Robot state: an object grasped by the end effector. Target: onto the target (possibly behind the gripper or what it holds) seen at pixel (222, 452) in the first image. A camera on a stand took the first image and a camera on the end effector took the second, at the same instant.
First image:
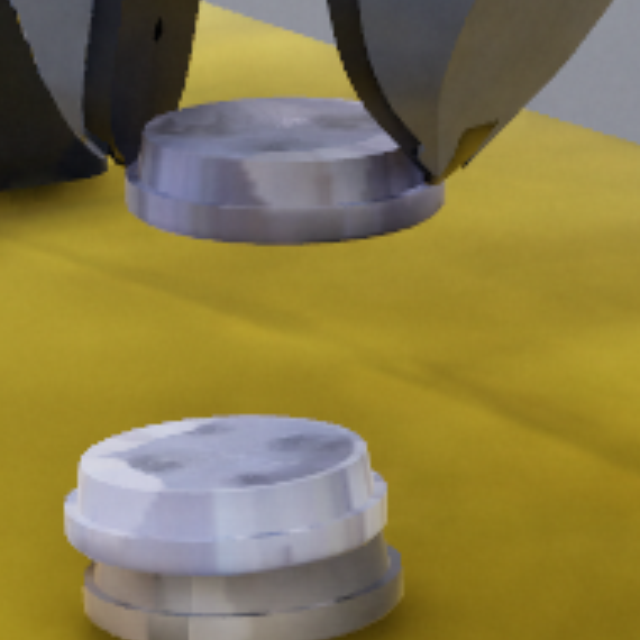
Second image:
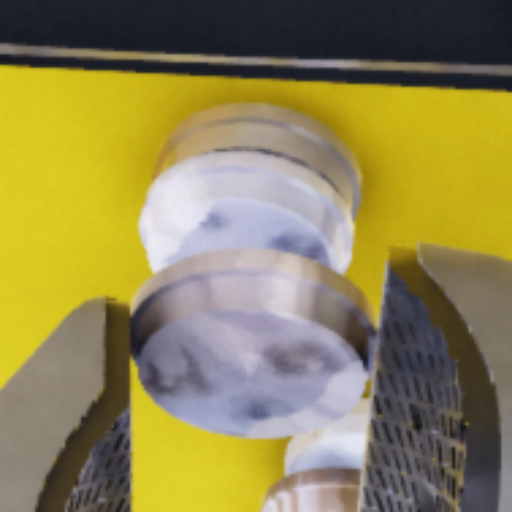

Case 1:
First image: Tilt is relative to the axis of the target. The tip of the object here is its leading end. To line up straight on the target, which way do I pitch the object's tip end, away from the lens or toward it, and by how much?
Toward the lens, 2°
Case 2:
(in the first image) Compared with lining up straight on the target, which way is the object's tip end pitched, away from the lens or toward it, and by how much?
Away from the lens, 2°
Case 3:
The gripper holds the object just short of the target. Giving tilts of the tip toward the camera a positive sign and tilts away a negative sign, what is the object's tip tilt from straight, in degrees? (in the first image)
-2°
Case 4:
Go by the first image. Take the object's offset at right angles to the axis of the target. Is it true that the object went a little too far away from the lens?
Yes
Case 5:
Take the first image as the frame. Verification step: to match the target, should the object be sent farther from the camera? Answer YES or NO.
NO
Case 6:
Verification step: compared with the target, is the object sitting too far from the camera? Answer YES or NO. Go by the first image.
YES
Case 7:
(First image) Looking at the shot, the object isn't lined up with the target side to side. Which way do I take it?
Left
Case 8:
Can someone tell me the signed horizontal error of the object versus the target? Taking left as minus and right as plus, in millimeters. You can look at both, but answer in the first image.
+5.9 mm
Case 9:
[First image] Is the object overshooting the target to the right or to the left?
right
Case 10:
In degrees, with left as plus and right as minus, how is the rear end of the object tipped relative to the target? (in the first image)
-3°
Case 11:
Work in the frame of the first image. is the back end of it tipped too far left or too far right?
right
